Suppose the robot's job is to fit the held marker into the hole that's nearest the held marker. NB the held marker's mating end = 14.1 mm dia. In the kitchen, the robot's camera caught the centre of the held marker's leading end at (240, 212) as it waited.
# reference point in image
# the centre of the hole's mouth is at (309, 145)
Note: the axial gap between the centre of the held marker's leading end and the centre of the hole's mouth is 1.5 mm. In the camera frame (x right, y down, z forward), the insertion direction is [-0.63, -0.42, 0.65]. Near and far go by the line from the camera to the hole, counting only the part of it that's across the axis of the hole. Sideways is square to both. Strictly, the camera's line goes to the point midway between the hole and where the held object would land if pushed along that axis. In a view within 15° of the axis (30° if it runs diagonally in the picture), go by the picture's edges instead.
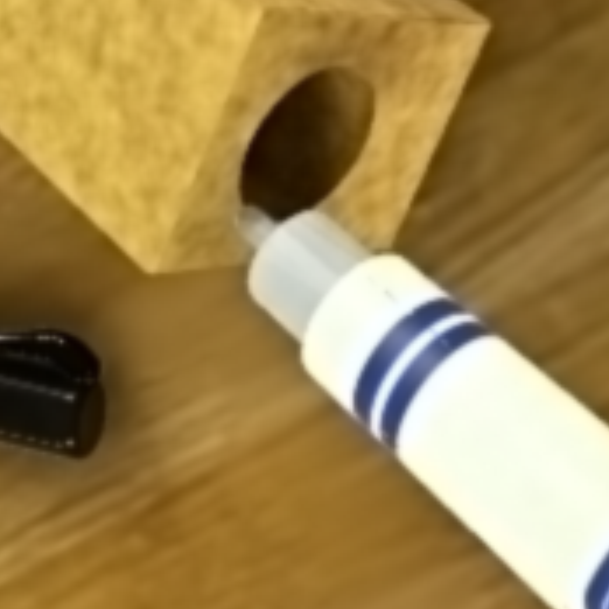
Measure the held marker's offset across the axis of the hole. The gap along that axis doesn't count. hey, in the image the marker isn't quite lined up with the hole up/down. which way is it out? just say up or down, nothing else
down
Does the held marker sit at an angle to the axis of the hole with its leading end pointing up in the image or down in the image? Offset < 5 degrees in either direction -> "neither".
neither
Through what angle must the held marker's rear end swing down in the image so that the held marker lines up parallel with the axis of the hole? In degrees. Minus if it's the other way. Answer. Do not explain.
-1
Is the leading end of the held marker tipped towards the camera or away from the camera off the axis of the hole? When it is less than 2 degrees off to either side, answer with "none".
none
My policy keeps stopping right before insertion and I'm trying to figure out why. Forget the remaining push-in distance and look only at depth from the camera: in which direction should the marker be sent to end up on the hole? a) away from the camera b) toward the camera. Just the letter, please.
a
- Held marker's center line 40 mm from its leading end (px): (529, 469)
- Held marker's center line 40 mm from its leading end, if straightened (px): (534, 466)
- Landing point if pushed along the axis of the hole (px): (231, 204)
